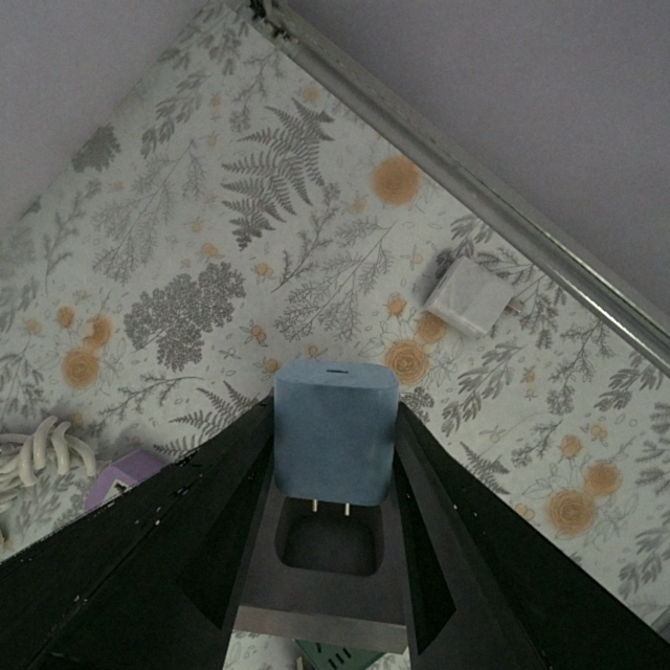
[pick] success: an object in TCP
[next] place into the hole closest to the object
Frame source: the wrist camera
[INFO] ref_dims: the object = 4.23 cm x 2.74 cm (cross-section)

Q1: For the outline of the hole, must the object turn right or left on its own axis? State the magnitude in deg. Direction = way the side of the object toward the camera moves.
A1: Right, 0.9°

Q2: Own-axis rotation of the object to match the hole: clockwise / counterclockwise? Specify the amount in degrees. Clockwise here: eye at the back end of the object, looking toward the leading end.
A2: Counterclockwise, 0.9°

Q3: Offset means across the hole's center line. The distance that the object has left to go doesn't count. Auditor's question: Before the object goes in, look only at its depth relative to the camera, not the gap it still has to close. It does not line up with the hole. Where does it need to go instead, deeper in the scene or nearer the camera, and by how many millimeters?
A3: Deeper in the scene, 2.8 mm

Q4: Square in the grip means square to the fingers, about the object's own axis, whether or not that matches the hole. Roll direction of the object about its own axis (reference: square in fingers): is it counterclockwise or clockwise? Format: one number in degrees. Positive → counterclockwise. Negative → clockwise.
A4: -1.3

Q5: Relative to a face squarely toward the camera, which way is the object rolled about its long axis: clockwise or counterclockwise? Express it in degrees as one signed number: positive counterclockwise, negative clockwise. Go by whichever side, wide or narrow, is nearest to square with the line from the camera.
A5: -3.8

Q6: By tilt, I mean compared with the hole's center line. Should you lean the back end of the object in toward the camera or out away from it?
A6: toward

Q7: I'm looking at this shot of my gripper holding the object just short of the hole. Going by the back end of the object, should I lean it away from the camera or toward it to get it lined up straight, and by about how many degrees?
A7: Toward the camera, 18.1°

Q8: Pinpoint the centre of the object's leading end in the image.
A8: (331, 507)

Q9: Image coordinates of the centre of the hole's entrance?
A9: (330, 523)

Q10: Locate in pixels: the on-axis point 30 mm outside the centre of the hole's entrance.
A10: (331, 484)

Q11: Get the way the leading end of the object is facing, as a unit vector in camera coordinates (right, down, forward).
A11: [-0.04, 0.98, 0.17]

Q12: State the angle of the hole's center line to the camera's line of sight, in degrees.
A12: 23.4°

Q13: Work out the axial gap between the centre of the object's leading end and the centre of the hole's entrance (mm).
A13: 19.0 mm

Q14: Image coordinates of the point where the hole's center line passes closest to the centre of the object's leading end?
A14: (331, 500)

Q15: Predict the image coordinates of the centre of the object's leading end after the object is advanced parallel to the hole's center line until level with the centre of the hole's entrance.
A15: (330, 531)
